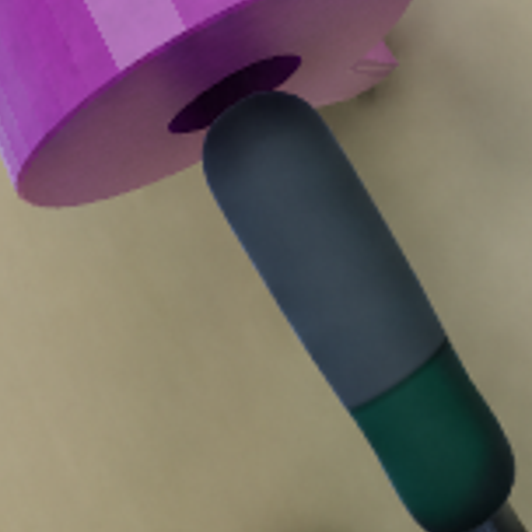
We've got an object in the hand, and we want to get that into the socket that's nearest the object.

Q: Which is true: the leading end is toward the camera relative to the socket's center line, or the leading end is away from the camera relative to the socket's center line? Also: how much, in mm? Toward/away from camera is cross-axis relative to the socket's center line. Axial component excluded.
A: Hard to tell from this view: somewhere between 4 mm toward and 6 mm away. I'd look again from closer, or from another side.
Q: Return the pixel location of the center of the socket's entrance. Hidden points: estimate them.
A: (237,94)
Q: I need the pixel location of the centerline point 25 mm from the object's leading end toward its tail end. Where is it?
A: (314,234)
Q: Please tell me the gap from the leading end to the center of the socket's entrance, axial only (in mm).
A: 1
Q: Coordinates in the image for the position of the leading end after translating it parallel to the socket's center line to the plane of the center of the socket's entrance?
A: (236,98)
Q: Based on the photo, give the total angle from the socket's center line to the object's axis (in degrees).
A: 1
